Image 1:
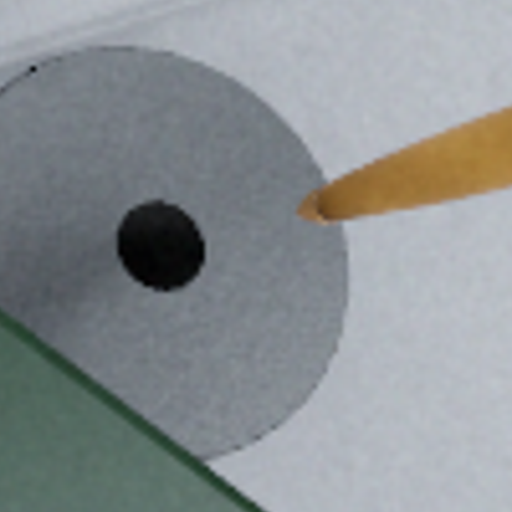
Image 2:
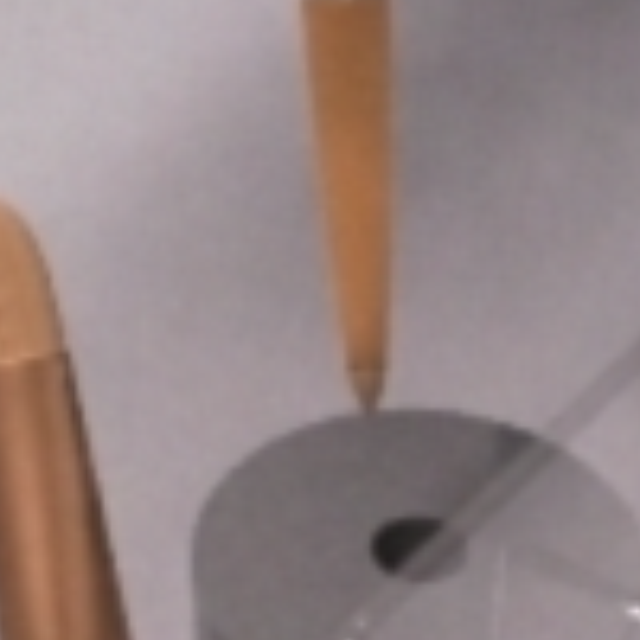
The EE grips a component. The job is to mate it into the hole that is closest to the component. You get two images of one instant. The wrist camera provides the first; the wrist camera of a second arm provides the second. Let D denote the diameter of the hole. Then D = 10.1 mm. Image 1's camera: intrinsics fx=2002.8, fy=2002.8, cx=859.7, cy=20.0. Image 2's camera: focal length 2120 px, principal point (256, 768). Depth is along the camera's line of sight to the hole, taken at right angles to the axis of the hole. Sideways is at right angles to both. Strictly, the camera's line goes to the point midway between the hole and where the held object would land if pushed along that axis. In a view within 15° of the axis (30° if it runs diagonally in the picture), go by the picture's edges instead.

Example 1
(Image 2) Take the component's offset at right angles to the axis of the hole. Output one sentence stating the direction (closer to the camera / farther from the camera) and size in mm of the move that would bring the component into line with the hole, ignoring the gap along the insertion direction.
Move it 1.7 mm farther from the camera.

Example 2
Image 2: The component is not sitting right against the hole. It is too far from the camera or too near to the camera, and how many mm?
Too near to the camera, by 1.7 mm.

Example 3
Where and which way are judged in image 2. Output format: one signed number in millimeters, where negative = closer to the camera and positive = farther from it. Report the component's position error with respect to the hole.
-1.7

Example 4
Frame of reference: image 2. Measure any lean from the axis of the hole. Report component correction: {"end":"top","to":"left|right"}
{"end":"top","to":"right"}

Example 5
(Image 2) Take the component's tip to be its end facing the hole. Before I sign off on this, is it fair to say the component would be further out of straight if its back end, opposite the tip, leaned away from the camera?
Yes

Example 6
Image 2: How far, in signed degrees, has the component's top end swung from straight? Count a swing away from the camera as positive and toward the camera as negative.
+6°

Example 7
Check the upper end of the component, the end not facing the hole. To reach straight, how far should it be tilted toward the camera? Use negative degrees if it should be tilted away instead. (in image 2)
6°

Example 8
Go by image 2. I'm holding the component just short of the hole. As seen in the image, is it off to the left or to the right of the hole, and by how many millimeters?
To the left, 5.7 mm

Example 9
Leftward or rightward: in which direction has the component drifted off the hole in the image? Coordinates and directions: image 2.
Leftward

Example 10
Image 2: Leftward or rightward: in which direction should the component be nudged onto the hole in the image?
Rightward
